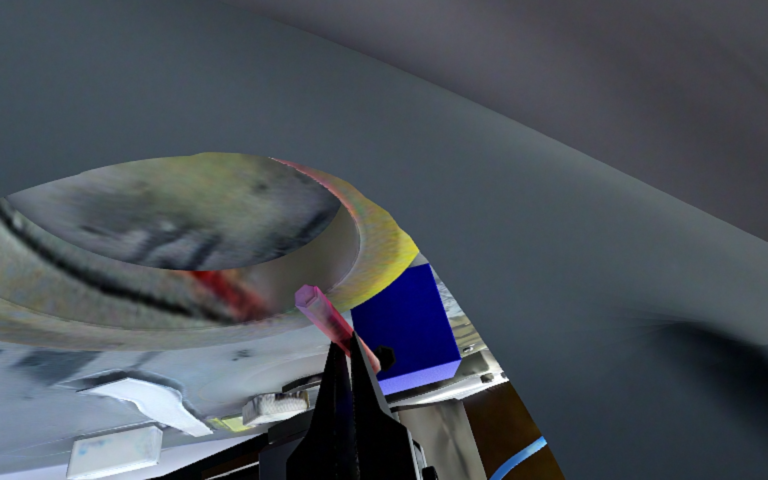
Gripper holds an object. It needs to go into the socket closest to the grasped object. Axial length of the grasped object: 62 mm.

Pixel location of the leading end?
[373, 367]
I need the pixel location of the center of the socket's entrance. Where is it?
[383, 358]
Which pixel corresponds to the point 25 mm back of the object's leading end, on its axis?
[352, 345]
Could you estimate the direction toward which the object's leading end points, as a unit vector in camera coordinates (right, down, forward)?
[0.25, 0.58, 0.77]
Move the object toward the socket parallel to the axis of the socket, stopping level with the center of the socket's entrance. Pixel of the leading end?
[373, 368]
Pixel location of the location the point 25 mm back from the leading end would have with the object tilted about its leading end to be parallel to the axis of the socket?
[363, 353]
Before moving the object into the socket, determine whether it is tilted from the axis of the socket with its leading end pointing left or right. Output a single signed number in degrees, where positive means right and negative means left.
9
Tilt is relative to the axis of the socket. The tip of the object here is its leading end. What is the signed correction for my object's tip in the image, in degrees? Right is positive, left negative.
-9°
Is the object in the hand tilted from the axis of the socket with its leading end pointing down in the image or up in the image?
down
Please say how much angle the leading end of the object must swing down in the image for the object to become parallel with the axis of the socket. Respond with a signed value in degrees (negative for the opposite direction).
-6
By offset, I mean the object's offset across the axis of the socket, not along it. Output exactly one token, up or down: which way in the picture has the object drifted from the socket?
down
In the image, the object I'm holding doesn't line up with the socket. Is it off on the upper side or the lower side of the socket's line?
lower
